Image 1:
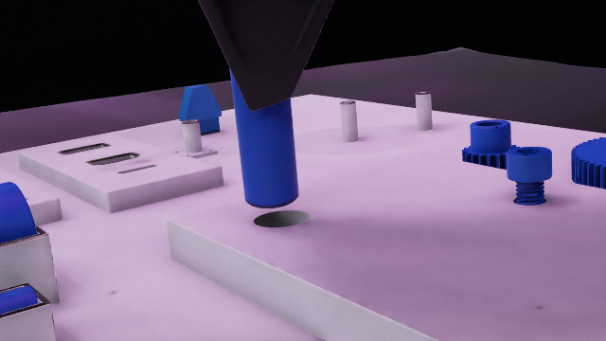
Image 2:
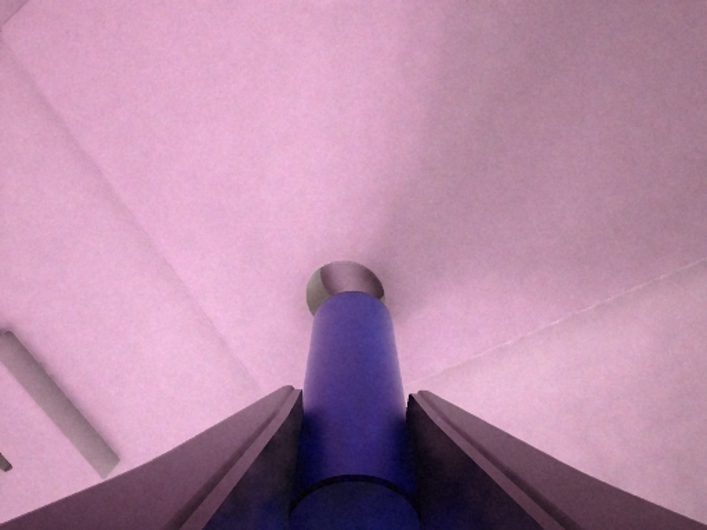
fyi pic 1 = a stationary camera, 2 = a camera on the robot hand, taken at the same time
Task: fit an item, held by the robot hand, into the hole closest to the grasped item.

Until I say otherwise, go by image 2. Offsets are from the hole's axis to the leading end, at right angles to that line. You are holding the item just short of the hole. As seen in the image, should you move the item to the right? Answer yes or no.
No

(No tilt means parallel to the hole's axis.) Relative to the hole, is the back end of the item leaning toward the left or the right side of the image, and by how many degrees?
Toward the right side, 9.2 degrees

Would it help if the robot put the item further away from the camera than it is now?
No
